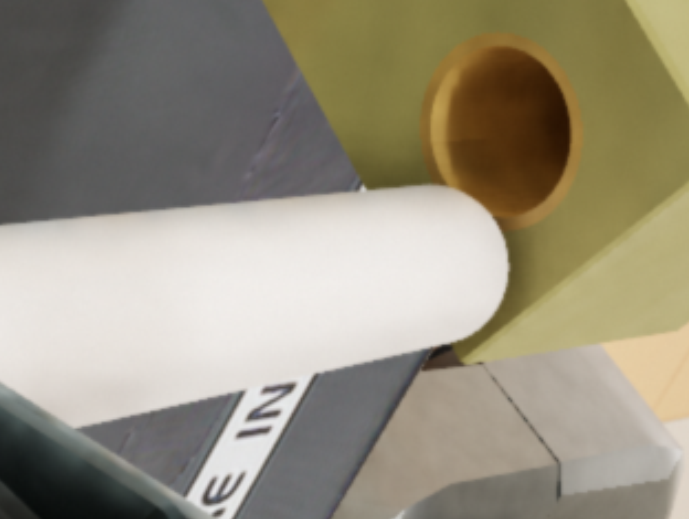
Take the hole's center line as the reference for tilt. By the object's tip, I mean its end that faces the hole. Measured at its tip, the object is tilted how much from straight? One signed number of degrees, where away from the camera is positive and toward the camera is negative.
+17°
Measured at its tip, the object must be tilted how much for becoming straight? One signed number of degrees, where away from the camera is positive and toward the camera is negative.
-17°
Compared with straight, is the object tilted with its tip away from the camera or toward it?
It's tilted with its tip away from the camera.
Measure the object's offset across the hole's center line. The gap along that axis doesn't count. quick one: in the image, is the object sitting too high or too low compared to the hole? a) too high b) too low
b
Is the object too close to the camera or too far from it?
Too far
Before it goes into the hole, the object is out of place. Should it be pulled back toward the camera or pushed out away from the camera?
Pulled back
